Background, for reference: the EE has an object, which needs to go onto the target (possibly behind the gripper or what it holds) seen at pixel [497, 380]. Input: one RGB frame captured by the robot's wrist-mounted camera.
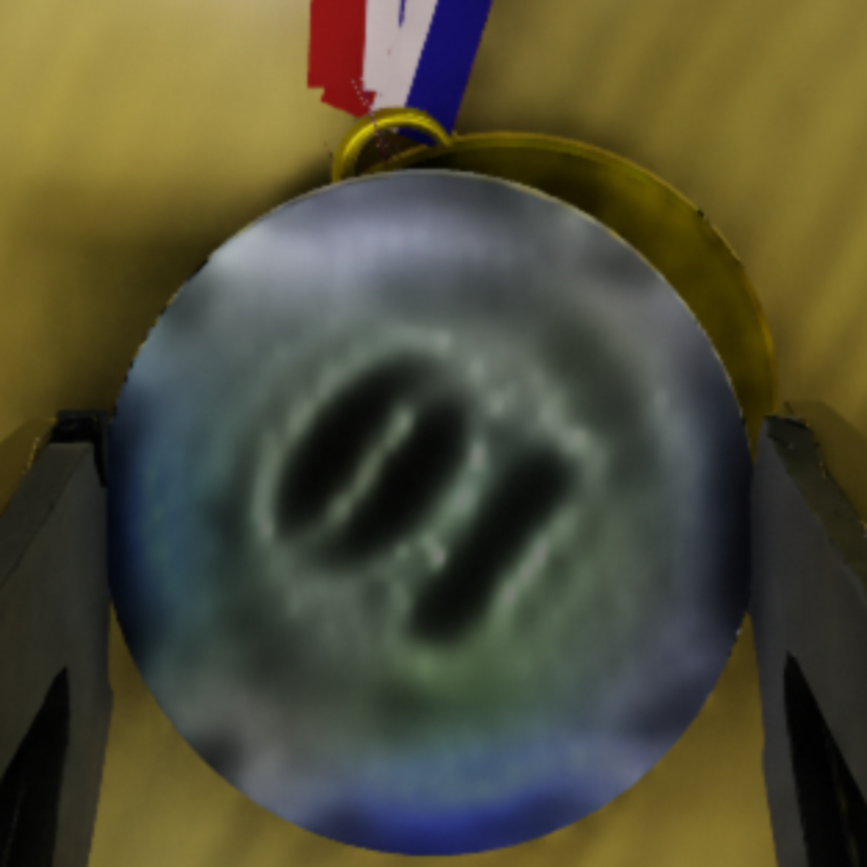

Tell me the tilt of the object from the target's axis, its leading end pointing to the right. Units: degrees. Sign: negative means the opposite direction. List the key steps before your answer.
Leading end at (427, 492)
10 mm back along its center line: (424, 548)
If it were straight, that would be at (423, 584)
The difference has a component of 1.5 px to the right
At about 17.87 px/mm, that's 1.5 / 17.87 = 0.1 mm
Its rear end leans asin(0.1 / 10) = 1° that way, so its leading end points to the left
Answer: -1
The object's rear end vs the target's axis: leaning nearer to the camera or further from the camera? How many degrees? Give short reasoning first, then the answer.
If it were straight, the object would be seen about 28° from end-on
It's seen about 17° from end-on
Its rear end leans 28 - 17 = 11° nearer to the camera, so its leading end points further from the camera
Answer: 11 degrees nearer
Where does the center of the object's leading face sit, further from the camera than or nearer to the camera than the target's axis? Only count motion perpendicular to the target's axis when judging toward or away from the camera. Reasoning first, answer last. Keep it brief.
Leading end at (427, 492), target at (497, 380)
Gap along the axis ≈ 8.7 mm
Pushed straight on, it lands at (430, 427)
Its miss has a component of 47.0 px further from the camera
Scale that way ≈ 14.02 px/mm
Offset = 47.0 / 14.02 = 3.4 mm
Answer: Further
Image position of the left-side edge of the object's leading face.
(109, 489)
